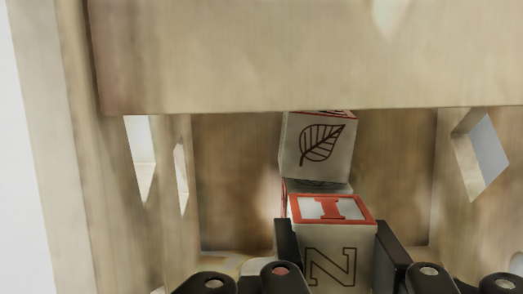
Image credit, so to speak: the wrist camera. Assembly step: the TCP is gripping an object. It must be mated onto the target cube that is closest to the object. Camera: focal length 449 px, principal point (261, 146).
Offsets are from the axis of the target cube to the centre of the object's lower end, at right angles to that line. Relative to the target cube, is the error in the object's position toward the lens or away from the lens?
Toward the lens

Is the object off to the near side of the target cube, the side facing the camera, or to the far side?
near

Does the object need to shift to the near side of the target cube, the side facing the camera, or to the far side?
far
